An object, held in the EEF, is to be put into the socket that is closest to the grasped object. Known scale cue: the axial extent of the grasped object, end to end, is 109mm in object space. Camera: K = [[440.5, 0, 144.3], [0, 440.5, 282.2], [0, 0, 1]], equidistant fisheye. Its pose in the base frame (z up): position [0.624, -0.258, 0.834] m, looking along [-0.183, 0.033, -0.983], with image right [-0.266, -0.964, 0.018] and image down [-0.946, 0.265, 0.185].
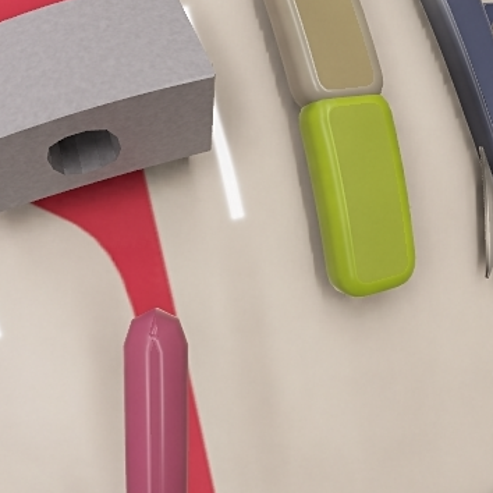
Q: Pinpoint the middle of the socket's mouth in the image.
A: (84, 153)
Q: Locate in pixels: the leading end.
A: (155, 308)
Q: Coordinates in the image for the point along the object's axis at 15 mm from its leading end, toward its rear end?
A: (156, 403)
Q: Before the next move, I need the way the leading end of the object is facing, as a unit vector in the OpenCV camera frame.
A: [-0.01, -1.00, 0.04]
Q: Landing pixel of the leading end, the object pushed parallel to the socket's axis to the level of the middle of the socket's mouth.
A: (103, 112)
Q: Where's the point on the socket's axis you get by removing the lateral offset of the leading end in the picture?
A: (127, 329)
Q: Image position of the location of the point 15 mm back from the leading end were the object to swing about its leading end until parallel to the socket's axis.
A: (181, 403)
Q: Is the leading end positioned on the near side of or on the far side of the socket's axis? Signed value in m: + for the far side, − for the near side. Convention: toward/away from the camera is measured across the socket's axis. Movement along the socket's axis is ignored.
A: -0.0122
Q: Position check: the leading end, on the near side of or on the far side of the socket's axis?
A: Near side
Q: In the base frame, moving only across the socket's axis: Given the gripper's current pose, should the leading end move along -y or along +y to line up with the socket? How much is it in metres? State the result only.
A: 0.0063 m +y
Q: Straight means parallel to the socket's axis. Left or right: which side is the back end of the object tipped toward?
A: Left
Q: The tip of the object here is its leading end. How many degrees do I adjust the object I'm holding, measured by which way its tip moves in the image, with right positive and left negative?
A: -13.8°
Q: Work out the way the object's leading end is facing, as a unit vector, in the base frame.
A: [0.94, -0.25, -0.22]
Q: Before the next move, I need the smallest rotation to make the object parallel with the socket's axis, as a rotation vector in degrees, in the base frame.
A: [6, 12, 13]
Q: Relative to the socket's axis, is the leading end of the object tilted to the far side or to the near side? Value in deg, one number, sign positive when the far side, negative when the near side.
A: -13.1
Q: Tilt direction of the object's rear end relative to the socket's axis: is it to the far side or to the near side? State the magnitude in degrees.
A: 13.1 degrees to the far side
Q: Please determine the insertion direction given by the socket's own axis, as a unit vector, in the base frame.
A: [0.90, 0.00, -0.43]
